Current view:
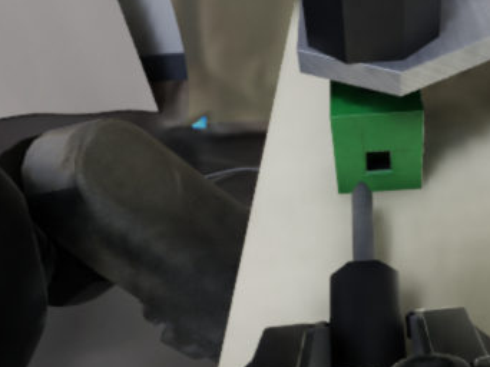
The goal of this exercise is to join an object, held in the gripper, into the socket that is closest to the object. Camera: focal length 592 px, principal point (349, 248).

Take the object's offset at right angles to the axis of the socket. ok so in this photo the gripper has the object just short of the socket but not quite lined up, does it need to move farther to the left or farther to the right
farther to the right

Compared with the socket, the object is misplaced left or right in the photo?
Left

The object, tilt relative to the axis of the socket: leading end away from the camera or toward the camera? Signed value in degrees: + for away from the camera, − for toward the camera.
-1

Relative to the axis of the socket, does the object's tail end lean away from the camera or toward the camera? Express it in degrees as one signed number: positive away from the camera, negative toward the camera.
+1

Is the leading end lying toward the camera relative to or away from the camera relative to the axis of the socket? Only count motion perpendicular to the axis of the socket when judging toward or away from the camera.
toward

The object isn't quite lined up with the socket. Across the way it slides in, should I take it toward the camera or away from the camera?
away

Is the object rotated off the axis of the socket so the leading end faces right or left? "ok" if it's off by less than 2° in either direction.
ok

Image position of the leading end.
(361, 183)

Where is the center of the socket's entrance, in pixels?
(378, 162)

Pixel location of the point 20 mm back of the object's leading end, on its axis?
(363, 247)

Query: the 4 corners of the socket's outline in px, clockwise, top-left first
(365, 153), (390, 151), (391, 171), (367, 172)

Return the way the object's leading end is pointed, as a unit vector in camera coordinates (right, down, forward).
[-0.01, -0.76, 0.65]

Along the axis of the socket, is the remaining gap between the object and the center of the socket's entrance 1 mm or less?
no

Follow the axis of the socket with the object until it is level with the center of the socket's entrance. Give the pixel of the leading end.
(360, 158)
